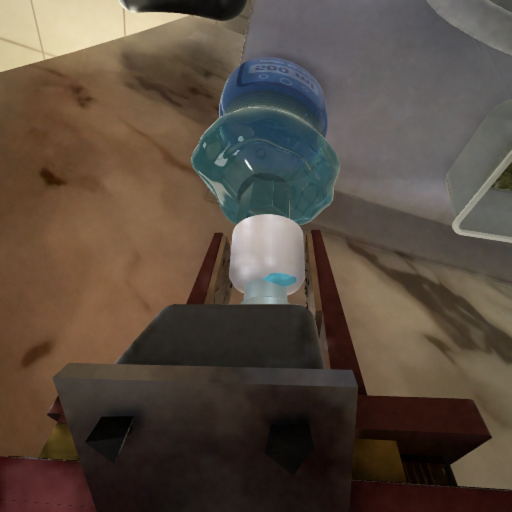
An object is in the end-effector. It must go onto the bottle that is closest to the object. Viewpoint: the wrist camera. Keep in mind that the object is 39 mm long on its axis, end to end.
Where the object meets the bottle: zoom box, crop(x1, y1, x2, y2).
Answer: crop(210, 190, 360, 340)
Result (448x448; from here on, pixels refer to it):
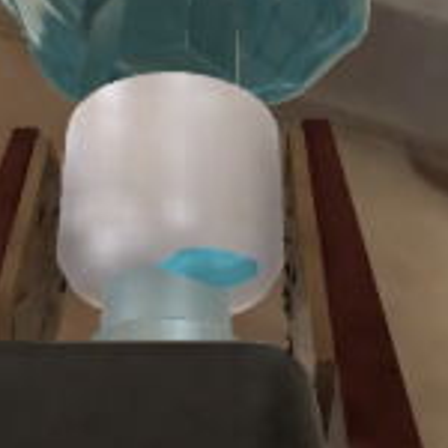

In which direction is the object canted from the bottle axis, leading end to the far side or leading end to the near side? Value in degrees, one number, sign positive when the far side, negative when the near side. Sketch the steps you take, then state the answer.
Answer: If it were straight, the object would be seen about 41° from end-on
It's seen about 54° from end-on
Its rear end leans 54 - 41 = 13° to the far side, so its leading end points to the near side
Final answer: -13

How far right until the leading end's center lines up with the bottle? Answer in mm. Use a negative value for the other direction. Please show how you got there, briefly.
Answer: Leading end at [172, 141], bottle at [160, 109]
Gap along the axis ≈ 7.5 mm
Pushed straight on, it lands at [174, 109]
Its miss has a component of 13.9 px right
Scale that way ≈ 6.48 px/mm
Offset = 13.9 / 6.48 = 2.1 mm
Final answer: -2.1

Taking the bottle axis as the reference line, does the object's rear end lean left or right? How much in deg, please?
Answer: right, 3 degrees

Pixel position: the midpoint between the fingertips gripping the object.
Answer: [172, 191]

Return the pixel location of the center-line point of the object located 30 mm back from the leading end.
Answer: [168, 331]

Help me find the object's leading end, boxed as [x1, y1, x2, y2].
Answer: [67, 72, 278, 196]

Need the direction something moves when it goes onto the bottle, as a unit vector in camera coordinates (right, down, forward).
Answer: [0.08, -0.70, 0.71]

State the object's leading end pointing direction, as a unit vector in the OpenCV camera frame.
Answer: [0.04, -0.85, 0.53]
